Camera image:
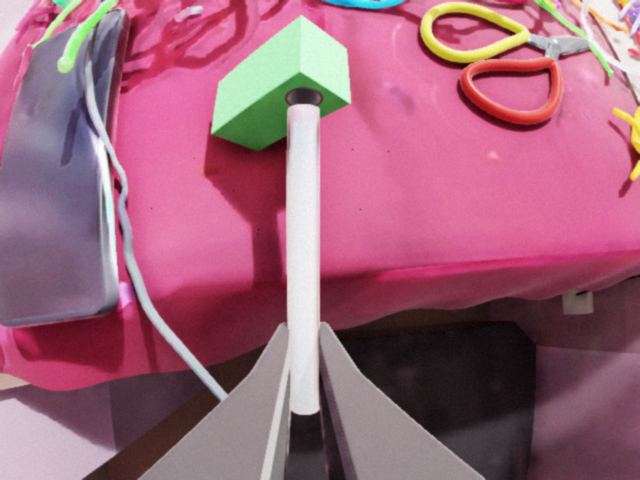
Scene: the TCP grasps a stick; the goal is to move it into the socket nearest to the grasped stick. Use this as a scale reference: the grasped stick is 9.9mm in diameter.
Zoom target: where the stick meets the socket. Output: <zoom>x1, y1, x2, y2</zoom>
<zoom>200, 20, 410, 230</zoom>
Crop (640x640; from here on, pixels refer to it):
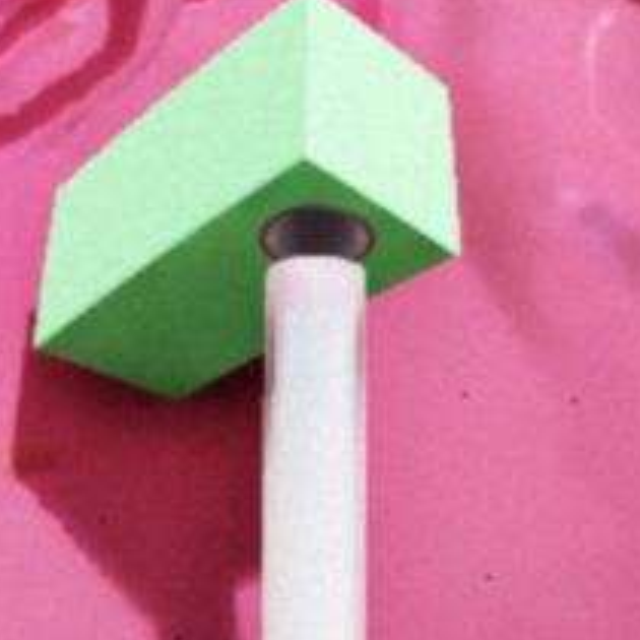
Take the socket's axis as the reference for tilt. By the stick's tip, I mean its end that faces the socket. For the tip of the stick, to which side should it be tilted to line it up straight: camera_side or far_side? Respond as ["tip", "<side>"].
["tip", "far_side"]
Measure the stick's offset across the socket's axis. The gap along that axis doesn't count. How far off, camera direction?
1.7 mm too close to the camera.
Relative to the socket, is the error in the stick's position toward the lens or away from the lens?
Toward the lens
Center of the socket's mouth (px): (316, 239)
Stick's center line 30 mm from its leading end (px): (314, 562)
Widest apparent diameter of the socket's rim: 100 px
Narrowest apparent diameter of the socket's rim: 57 px
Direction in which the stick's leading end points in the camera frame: [0.00, -1.00, -0.04]
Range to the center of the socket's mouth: 11.1 cm
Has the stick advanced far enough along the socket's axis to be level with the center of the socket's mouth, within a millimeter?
No
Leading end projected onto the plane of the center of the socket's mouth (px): (316, 230)
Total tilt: 14.1°
